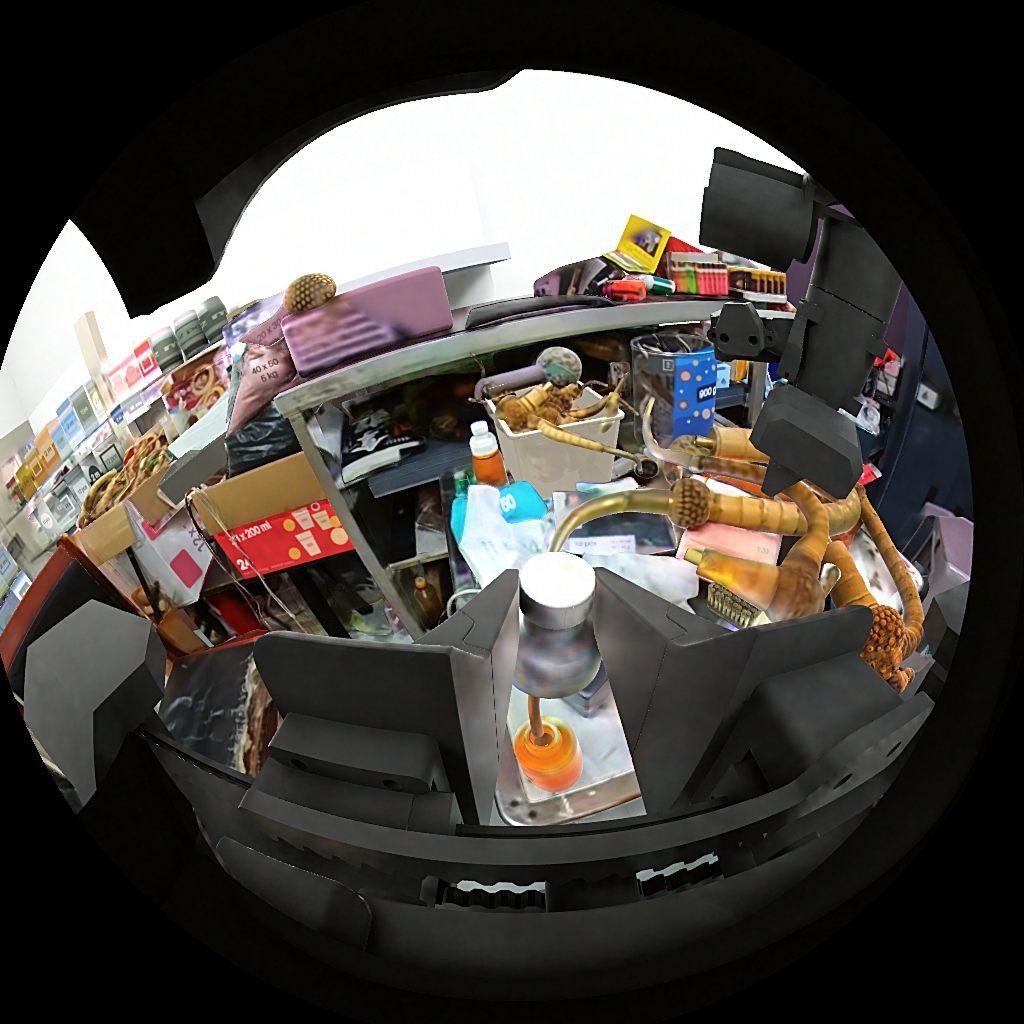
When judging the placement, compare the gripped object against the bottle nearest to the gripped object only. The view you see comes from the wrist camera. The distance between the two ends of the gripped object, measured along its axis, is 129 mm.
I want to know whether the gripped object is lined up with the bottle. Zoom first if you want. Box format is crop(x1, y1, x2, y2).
crop(480, 700, 580, 800)
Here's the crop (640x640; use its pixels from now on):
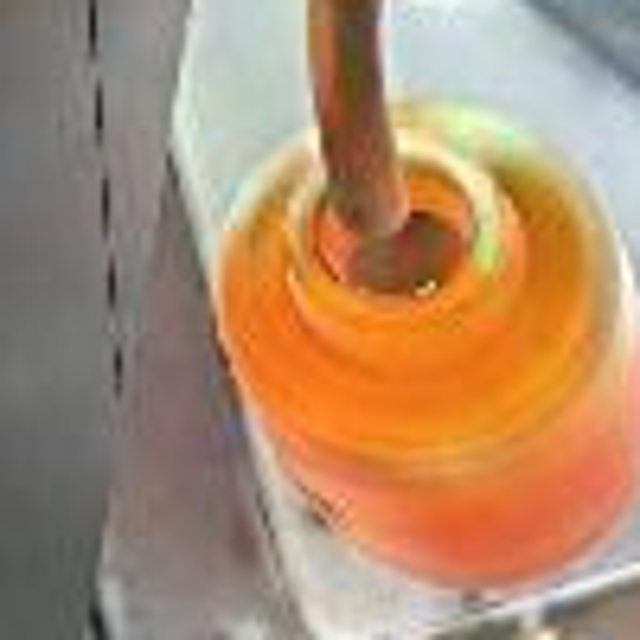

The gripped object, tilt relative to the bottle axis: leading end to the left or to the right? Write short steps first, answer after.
Leading end at x=368, y=210
30 mm back along its center line: x=382, y=83
If it were straight, that would be at x=321, y=100
The difference has a component of 62.8 px to the right
At about 13.06 px/mm, that's 62.8 / 13.06 = 4.8 mm
Its rear end leans asin(4.8 / 30) = 9° that way, so its leading end points to the left
=> Left

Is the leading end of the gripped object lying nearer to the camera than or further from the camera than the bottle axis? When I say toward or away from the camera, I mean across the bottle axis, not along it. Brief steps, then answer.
Leading end at x=368, y=210, bottle at x=393, y=224
Gap along the axis ≈ 14.5 mm
Pushed straight in, it lands at x=386, y=253
Its miss has a component of 24.6 px nearer to the camera
Scale that way ≈ 9.72 px/mm
Offset = 24.6 / 9.72 = 2.5 mm
=> Nearer

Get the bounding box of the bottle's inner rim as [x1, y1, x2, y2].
[315, 155, 472, 295]

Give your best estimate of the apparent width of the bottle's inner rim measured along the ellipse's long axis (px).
156

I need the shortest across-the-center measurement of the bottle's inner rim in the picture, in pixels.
140

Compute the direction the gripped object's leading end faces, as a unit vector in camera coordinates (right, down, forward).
[0.02, 0.81, 0.58]

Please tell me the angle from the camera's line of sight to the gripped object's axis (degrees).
20

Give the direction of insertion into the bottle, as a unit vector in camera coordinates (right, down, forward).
[0.18, 0.78, 0.60]
